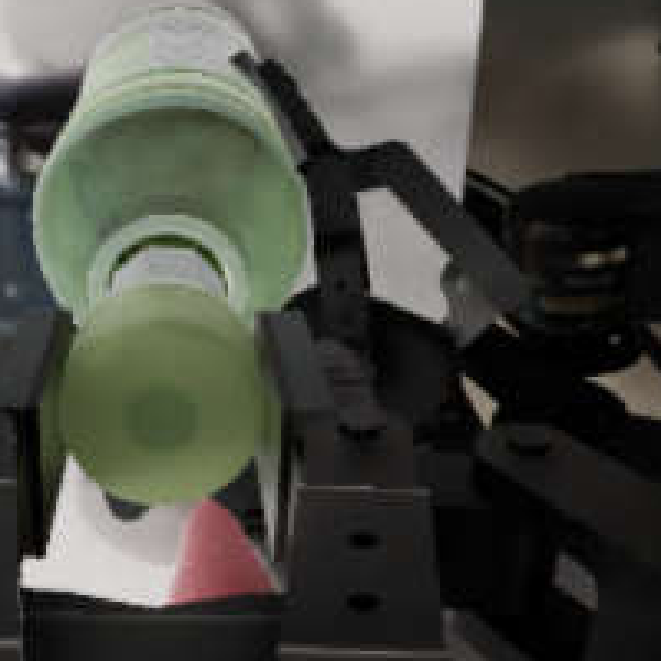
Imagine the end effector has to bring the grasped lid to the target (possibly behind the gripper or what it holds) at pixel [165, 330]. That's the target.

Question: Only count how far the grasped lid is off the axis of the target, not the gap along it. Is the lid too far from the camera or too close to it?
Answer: Too close to the camera, by 11.5 mm.
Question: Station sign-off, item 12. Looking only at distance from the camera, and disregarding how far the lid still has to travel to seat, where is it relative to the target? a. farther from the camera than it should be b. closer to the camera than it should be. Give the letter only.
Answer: b
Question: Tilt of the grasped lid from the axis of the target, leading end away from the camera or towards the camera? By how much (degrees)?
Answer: away, 8°
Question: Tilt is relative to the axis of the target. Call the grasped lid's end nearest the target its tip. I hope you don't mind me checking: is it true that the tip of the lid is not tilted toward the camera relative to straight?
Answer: Yes
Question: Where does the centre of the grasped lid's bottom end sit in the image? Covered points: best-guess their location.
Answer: [163, 372]
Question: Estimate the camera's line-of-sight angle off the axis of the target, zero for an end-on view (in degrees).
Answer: 27°
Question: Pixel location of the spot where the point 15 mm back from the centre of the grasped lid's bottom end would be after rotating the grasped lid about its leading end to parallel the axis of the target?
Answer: [161, 423]
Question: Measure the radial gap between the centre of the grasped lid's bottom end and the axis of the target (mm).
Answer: 11.5 mm
